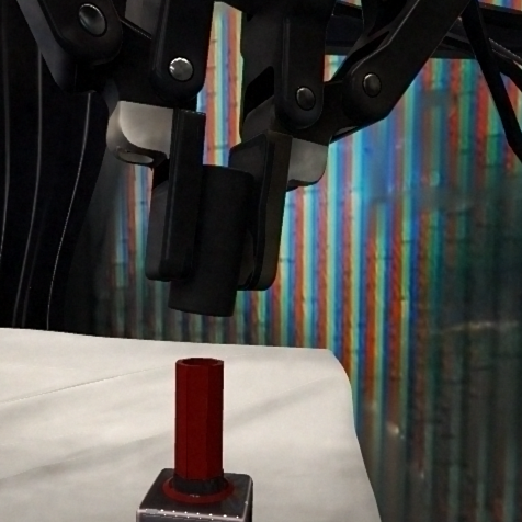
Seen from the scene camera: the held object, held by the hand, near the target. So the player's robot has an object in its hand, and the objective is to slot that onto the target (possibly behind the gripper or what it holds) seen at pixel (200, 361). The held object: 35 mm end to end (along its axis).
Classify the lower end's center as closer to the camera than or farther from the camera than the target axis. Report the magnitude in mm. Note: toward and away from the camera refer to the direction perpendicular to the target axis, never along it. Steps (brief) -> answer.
Lower end at [200, 311], target at [200, 361]
Gap along the axis ≈ 12.7 mm
Pushed straight on, it lands at [200, 361]
Its miss has a component of 0.3 px farther from the camera
Scale that way ≈ 0.75 px/mm
Offset = 0.3 / 0.75 = 0.4 mm
Answer: Farther, 0.4 mm

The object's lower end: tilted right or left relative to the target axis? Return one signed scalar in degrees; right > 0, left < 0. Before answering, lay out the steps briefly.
Lower end at [200, 311]
30 mm back along its center line: [218, 191]
If it were straight, that would be at [199, 190]
The difference has a component of 18.1 px right
At about 4.05 px/mm, that's 18.1 / 4.05 = 4.5 mm
Its top leans asin(4.5 / 30) = 9° that way, so its lower end points left
Answer: -9

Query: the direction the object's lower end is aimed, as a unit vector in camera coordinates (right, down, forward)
[-0.15, 0.99, 0.09]
